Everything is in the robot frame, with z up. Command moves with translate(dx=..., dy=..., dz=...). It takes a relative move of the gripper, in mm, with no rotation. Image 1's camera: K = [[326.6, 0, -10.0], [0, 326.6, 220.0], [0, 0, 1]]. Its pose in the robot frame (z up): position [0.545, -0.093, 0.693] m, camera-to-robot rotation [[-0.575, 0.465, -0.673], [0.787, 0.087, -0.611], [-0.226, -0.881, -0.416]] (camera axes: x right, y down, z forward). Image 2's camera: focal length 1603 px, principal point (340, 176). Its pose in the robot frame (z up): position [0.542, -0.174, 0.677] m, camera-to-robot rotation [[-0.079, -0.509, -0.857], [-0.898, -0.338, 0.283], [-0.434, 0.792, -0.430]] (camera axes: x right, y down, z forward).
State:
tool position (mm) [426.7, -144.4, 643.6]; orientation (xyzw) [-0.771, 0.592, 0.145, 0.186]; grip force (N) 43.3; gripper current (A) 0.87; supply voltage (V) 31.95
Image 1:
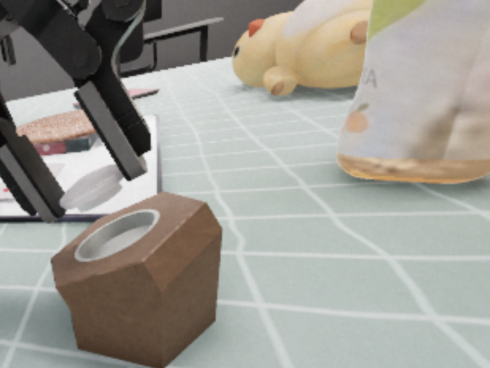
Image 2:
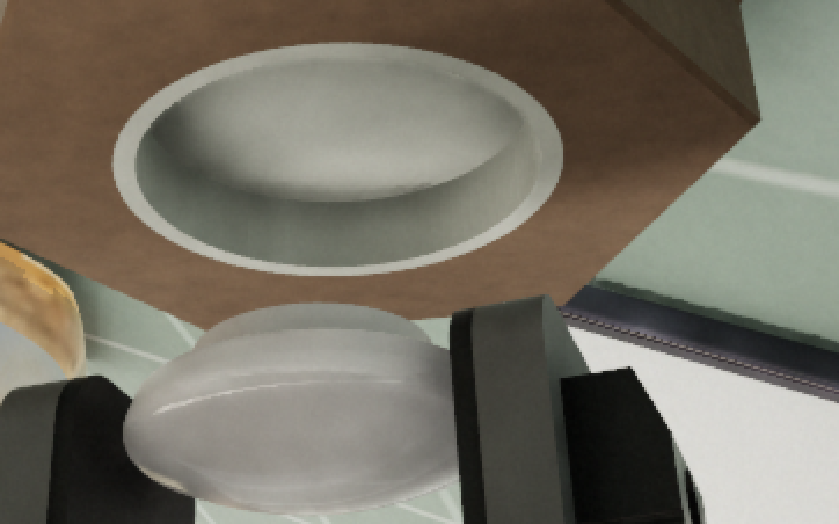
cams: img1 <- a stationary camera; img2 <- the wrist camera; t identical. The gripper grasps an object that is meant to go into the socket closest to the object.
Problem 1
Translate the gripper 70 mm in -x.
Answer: translate(dx=-70.0, dy=0.0, dz=0.0)
